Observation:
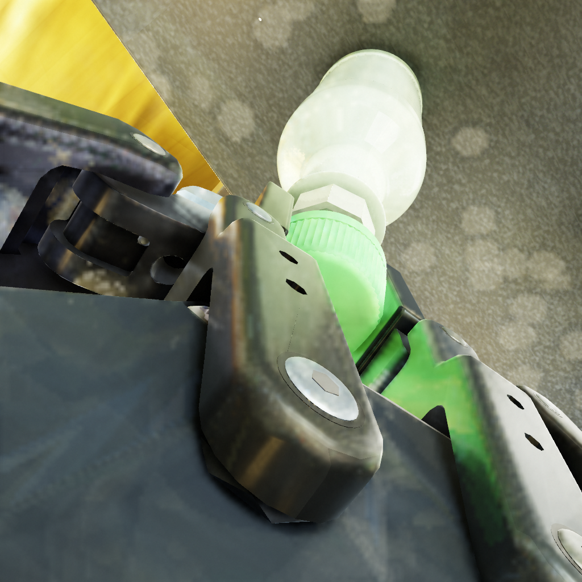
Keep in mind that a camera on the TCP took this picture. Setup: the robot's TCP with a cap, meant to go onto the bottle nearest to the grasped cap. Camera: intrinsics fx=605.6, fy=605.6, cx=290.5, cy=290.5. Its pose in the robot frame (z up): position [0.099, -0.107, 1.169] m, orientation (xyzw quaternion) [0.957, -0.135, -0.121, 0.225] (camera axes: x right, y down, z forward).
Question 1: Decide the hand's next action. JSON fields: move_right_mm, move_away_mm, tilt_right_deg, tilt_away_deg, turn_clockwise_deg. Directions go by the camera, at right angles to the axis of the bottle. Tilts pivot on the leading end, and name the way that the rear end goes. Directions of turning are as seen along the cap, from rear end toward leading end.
{"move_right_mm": -1.0, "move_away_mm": 0.1, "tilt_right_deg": -1, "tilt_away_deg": -5, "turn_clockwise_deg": 0}
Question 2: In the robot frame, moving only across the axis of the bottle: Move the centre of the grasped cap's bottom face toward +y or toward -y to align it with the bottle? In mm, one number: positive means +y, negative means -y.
0.5
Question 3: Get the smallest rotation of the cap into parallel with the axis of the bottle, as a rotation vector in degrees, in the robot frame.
[-5, 2, 0]
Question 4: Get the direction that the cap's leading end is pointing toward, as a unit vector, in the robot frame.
[0.03, 0.08, -1.00]
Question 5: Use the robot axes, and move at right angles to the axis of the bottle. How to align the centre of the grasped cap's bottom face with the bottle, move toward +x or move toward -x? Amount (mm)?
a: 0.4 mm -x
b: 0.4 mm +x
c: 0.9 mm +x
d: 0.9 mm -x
d
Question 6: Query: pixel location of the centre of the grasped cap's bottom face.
[323, 267]
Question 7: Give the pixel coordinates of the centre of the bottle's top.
[324, 247]
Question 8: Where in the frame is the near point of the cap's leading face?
[339, 212]
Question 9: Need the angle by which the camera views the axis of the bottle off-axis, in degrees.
25
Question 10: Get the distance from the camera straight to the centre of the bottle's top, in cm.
13.5 cm
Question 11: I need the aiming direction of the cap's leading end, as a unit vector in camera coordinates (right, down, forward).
[0.17, -0.54, 0.83]
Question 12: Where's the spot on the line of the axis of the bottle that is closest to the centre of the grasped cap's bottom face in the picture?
[318, 266]
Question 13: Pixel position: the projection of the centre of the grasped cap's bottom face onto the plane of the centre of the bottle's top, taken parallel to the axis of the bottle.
[328, 248]
